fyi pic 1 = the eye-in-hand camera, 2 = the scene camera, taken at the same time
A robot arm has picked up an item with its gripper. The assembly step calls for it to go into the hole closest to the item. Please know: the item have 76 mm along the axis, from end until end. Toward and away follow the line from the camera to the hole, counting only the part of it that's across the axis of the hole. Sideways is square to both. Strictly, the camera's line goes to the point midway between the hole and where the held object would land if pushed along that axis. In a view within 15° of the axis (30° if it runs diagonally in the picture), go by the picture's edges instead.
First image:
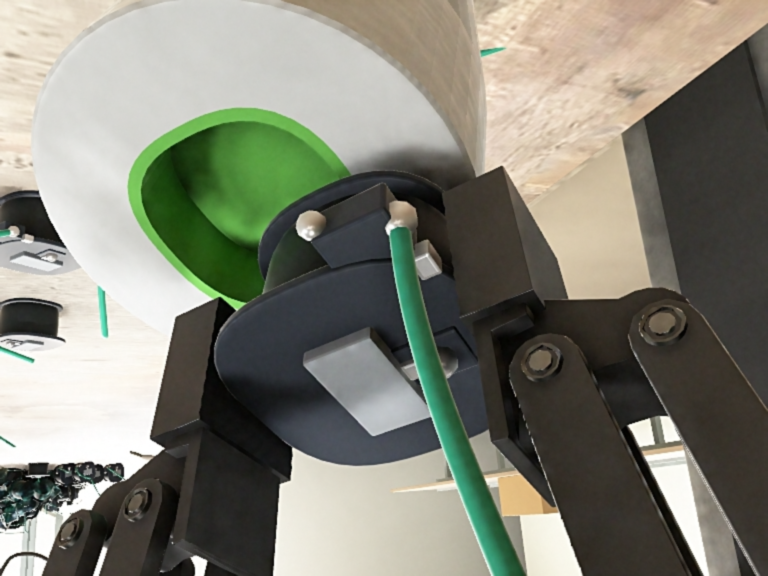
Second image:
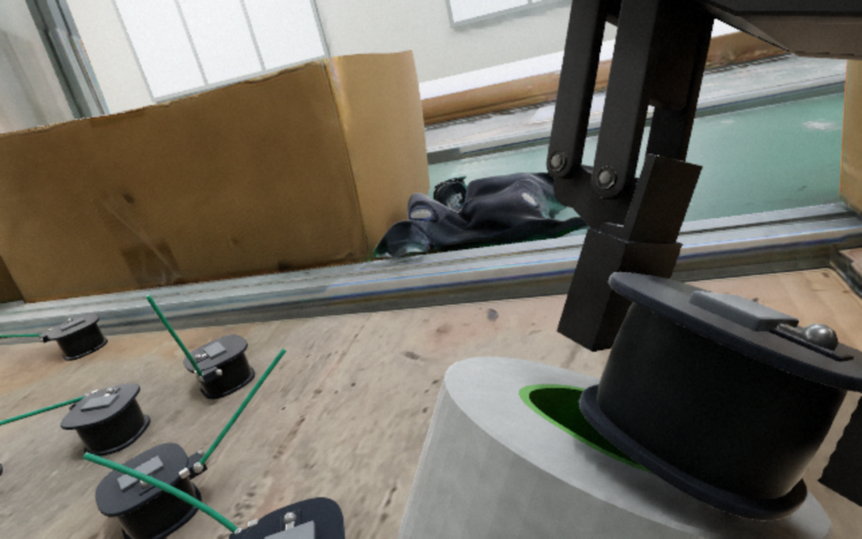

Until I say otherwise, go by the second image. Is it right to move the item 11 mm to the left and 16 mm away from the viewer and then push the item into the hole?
Not yet. Tilt the item's rear end 4° to the left and 6° away from the viewer, pivoting on its leading end. Then make that move, and push it straight in.

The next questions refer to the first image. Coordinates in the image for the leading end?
(374, 265)

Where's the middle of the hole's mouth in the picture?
(254, 223)

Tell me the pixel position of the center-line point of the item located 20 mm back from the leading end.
(372, 369)

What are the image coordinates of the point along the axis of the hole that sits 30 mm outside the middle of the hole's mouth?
(190, 370)

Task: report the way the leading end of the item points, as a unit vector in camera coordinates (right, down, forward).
[0.01, -0.67, 0.74]

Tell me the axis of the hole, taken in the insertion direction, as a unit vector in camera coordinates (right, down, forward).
[0.13, -0.67, 0.74]

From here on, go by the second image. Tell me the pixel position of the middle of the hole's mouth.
(618, 424)

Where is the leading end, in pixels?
(684, 444)

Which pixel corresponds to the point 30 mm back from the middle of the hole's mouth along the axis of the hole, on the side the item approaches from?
(668, 275)

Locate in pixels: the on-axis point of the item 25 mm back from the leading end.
(753, 295)

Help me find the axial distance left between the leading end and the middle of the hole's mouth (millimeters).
6 mm

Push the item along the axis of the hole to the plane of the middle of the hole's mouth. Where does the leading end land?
(672, 478)

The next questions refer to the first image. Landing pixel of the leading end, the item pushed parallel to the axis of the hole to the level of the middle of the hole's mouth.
(380, 241)

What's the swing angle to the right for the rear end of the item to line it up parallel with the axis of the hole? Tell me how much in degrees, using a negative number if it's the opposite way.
-7

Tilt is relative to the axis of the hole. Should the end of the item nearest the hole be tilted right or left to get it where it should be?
right
